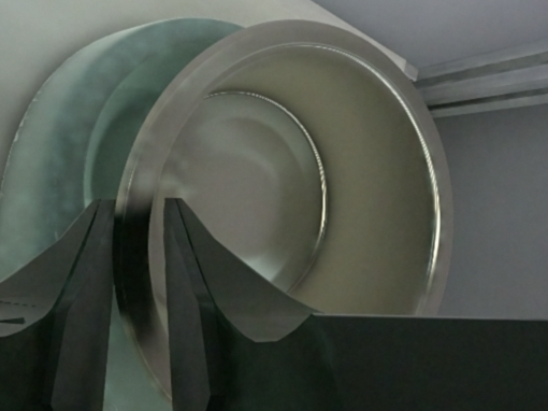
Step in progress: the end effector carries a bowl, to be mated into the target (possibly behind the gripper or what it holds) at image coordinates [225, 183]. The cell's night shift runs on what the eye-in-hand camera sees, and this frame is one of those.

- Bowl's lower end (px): (234, 205)
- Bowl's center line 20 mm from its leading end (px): (266, 215)
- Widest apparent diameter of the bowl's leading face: 240 px
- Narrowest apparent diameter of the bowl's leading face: 199 px
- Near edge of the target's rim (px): (81, 176)
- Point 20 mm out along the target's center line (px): (254, 184)
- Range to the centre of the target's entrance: 20.4 cm
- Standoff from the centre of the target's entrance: 7.9 mm
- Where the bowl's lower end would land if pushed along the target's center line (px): (223, 205)
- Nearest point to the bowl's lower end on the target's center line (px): (236, 184)

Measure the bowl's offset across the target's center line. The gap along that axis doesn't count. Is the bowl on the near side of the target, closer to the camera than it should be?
Yes

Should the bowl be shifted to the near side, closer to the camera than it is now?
No

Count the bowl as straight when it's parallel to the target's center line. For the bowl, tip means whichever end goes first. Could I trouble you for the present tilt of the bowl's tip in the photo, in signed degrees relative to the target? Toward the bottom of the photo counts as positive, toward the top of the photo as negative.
-7.2°

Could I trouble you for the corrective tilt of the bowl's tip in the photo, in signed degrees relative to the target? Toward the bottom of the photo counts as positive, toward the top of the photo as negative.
+7.2°
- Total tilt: 7.2°
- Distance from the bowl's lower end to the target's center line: 8.7 mm
